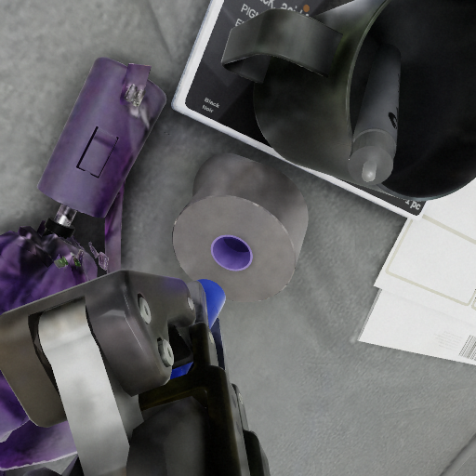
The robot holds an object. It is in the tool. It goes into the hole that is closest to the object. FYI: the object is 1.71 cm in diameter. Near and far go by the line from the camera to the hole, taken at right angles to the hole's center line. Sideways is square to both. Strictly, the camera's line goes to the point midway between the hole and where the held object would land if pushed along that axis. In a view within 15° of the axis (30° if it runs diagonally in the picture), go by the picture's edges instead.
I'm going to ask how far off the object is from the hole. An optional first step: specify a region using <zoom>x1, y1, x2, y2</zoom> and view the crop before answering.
<zoom>160, 180, 280, 300</zoom>
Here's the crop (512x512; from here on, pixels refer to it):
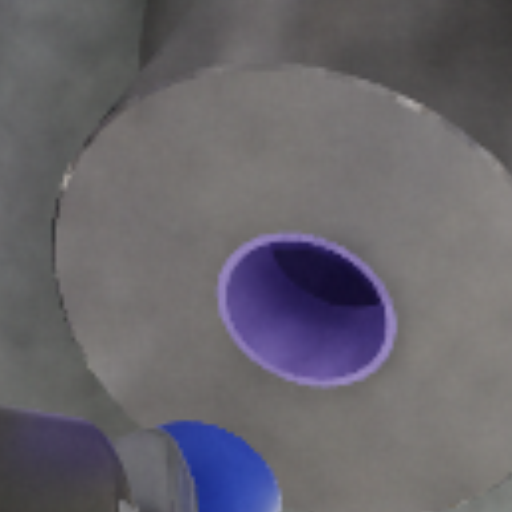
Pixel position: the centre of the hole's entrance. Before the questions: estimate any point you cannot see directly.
(305, 311)
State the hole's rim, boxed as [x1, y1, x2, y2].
[226, 241, 386, 379]
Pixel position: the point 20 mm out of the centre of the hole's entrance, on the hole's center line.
(250, 416)
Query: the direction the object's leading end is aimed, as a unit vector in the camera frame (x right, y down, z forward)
[0.29, -0.51, 0.81]
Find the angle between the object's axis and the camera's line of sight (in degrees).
45
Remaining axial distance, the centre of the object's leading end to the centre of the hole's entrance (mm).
26.3 mm
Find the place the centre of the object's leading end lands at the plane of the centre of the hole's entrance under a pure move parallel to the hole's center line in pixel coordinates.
(281, 341)
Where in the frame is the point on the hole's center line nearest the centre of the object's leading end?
(231, 453)
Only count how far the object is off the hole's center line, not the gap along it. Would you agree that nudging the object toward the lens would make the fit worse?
No
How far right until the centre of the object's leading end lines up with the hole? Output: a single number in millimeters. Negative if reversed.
0.9
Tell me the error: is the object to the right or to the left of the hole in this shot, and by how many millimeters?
To the left, 0.9 millimeters
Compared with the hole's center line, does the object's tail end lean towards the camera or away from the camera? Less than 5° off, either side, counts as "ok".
ok
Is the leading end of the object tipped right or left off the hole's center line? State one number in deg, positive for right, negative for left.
1
